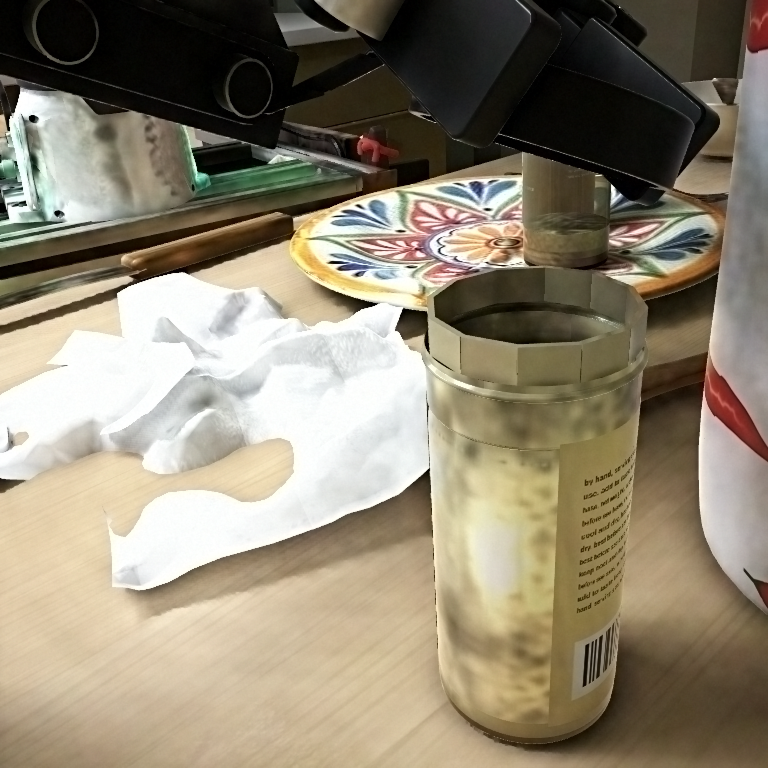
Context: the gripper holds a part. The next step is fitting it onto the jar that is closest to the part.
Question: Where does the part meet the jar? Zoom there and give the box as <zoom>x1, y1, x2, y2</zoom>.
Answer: <zoom>320, 0, 740, 420</zoom>
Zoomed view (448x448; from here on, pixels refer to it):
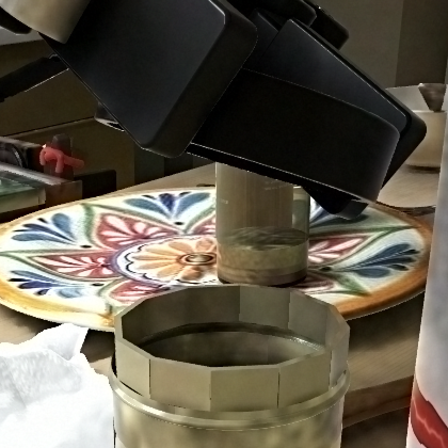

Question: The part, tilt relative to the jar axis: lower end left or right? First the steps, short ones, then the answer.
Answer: Lower end at [232, 161]
10 mm back along its center line: [251, 103]
If it were straight, that would be at [233, 101]
The difference has a component of 18.4 px right
At about 6.02 px/mm, that's 18.4 / 6.02 = 3.1 mm
Its top leans asin(3.1 / 10) = 18° that way, so its lower end points left
Answer: Left

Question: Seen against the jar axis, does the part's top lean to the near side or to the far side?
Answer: Far side
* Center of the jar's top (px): [227, 321]
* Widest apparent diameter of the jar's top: 232 px
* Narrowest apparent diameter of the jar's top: 86 px
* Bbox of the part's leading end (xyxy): [94, 118, 375, 204]
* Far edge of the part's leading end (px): [222, 163]
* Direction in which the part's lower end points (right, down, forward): [-0.28, 0.92, 0.28]
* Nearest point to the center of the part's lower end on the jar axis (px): [231, 161]
